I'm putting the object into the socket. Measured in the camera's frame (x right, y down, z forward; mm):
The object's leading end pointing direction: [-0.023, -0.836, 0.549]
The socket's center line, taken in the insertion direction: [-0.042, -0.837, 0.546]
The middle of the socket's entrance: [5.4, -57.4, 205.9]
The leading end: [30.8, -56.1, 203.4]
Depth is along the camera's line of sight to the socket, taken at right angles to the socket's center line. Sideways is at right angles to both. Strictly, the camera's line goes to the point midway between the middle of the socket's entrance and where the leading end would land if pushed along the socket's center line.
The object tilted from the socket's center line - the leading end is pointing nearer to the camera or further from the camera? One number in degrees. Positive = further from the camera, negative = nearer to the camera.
0
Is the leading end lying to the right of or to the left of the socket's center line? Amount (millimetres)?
25 mm right
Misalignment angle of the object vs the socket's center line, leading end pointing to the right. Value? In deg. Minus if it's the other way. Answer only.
1
